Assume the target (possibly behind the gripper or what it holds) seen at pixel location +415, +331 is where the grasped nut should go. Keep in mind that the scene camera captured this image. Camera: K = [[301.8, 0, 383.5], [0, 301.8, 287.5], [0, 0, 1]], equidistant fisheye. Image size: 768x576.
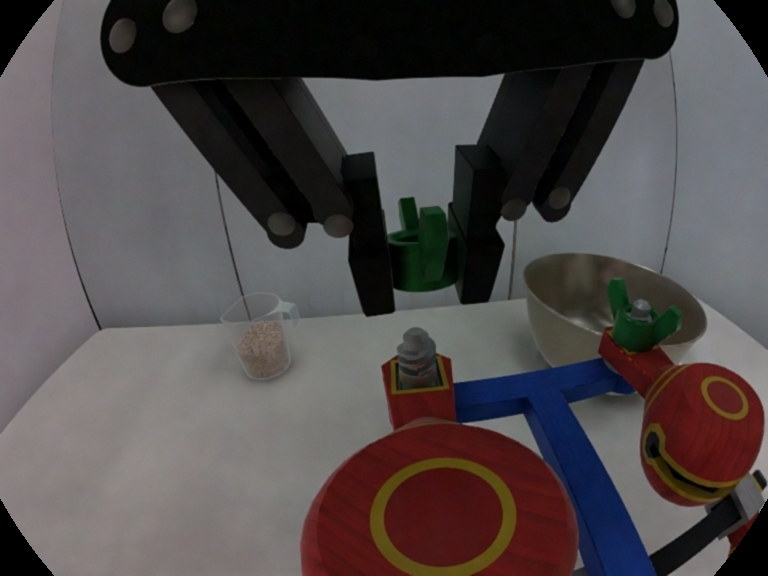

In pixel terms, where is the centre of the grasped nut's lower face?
(423, 278)
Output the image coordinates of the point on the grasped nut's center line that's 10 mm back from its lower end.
(419, 239)
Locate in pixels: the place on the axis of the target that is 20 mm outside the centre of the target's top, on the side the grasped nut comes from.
(413, 260)
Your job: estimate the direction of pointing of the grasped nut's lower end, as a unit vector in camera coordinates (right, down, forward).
[0.11, 0.92, 0.37]
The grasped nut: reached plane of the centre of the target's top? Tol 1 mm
no
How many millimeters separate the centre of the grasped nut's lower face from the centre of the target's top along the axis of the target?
15.3 mm
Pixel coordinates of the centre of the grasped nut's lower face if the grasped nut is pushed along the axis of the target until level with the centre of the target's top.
(423, 331)
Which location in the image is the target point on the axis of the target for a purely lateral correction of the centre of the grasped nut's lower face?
(414, 278)
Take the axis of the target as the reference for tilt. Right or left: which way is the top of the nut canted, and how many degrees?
Left, 3 degrees
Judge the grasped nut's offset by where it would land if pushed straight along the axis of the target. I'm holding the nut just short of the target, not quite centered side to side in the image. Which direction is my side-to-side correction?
Leftward.
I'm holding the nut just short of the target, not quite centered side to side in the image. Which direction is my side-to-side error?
Rightward.
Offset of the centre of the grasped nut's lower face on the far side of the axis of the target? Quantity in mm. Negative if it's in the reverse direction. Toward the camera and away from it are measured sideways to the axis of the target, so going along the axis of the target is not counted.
-0.4
